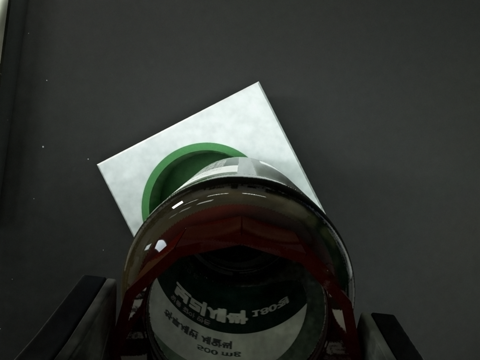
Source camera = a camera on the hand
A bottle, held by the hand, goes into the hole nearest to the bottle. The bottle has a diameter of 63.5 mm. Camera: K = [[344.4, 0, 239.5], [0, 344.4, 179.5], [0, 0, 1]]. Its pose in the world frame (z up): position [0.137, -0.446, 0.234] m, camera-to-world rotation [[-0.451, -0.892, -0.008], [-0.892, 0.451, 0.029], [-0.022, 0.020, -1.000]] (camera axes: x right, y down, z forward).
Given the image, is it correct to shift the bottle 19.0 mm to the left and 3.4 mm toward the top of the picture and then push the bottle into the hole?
Not yet. Tilt the bottle's rear end 6° toward the top of the picture, pivoting on its leading end. Then make that move, and slide it straight in.
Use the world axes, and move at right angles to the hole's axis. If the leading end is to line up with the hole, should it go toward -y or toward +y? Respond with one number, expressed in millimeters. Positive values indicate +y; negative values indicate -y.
15.4
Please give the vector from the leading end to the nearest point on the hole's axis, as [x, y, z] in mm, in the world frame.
[11.6, 15.4, 0.0]
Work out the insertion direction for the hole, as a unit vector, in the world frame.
[0.00, 0.00, -1.00]
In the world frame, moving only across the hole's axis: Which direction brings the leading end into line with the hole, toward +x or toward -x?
+x
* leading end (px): (240, 217)
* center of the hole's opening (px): (206, 208)
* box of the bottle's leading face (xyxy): [182, 160, 298, 273]
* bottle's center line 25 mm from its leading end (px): (239, 231)
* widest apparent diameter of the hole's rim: 116 px
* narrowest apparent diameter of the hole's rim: 115 px
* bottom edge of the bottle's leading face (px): (240, 273)
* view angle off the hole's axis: 9°
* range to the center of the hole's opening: 19.5 cm
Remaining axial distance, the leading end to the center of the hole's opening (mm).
Unclear from nearly end-on: about 8 to 29 mm. A side view would settle it.
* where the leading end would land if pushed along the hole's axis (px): (240, 214)
